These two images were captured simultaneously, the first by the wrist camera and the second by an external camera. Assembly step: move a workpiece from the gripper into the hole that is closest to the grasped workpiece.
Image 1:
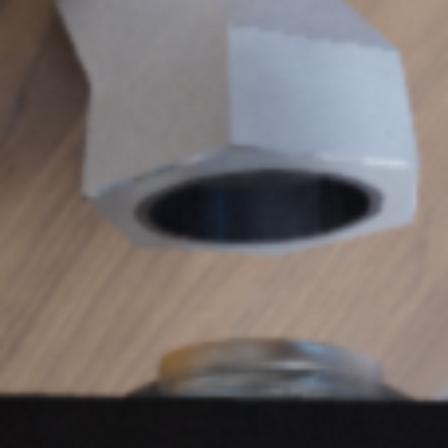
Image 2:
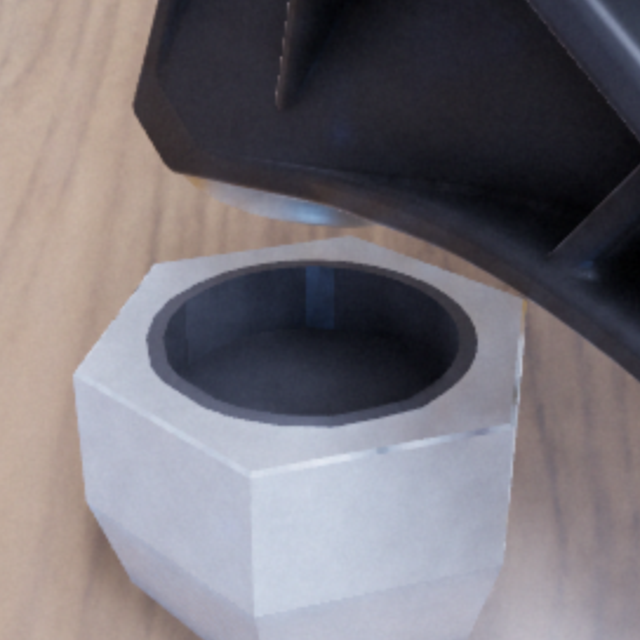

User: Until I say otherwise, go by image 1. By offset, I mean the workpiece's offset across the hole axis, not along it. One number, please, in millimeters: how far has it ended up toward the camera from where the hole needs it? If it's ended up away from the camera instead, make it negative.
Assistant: +1.9 mm
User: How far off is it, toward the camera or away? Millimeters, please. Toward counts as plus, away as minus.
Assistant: +1.9 mm
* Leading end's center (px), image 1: x=272, y=366
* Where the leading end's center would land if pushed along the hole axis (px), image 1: x=264, y=209
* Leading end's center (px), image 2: x=314, y=167
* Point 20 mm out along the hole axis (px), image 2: x=309, y=213
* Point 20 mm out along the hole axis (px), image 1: x=265, y=319
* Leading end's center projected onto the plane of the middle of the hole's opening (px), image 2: x=314, y=339
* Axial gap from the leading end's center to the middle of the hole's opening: 28.0 mm
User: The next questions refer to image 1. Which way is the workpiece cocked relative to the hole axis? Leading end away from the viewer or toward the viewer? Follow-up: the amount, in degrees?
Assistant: 4.9° away
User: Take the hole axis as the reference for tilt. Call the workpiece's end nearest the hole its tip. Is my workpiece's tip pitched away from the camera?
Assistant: Yes.
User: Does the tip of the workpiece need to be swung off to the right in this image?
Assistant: No.
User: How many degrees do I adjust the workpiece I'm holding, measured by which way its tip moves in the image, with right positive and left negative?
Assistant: -4.2°
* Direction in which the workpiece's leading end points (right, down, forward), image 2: [-0.08, 0.90, 0.44]
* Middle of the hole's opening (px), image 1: x=260, y=212
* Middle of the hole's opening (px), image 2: x=310, y=333
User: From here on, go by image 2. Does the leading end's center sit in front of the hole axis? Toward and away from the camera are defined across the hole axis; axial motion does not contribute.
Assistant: Yes
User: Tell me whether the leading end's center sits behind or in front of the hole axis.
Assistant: In front
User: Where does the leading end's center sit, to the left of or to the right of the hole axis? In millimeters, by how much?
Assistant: 0.7 mm right
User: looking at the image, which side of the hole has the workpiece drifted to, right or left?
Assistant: right
